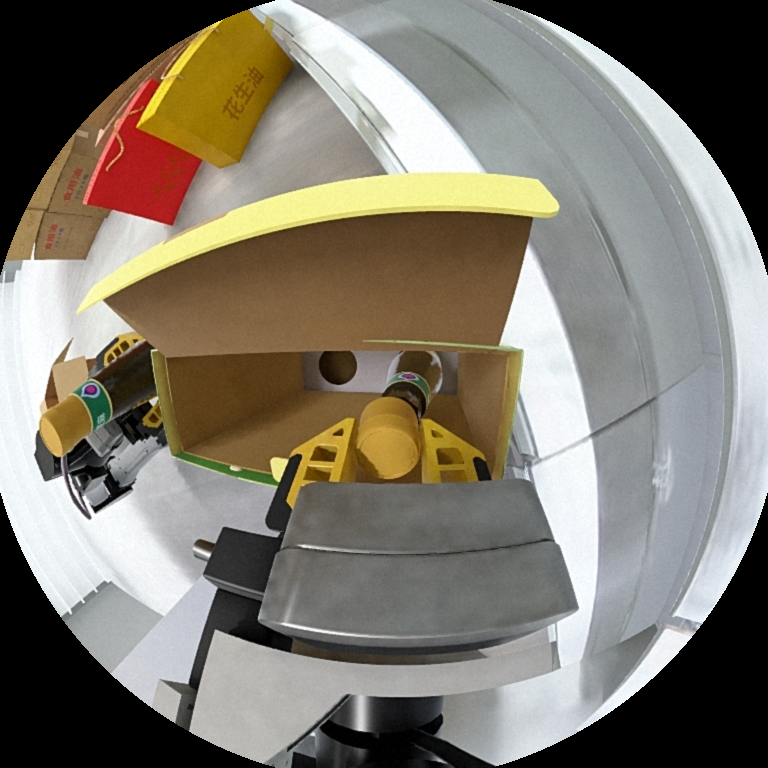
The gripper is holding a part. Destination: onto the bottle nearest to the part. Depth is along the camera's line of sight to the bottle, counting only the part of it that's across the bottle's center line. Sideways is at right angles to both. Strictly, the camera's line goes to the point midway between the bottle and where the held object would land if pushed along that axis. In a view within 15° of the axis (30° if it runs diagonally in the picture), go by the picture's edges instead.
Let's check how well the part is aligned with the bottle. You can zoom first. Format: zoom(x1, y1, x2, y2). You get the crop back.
zoom(340, 390, 440, 490)
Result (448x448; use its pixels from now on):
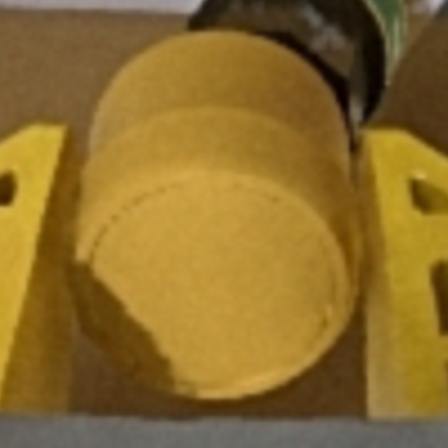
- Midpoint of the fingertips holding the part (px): (214, 145)
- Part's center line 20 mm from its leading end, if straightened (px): (189, 206)
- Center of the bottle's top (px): (258, 122)
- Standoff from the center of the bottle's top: 12.6 mm
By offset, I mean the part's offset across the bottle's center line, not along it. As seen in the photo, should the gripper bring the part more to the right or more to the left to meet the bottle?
It should bring it more to the right.
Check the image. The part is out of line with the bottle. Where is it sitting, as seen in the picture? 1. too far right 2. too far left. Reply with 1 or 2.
2
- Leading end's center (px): (219, 148)
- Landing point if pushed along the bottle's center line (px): (234, 118)
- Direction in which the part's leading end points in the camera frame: [0.05, -0.32, 0.95]
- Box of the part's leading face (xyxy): [91, 29, 347, 257]
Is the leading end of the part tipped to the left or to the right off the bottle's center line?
Left
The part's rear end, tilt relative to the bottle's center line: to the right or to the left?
Right
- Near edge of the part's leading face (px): (271, 39)
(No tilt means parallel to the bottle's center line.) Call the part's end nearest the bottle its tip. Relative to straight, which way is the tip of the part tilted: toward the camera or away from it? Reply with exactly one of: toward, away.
toward
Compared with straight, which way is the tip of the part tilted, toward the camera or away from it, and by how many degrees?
Toward the camera, 3°
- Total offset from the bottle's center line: 3.4 mm
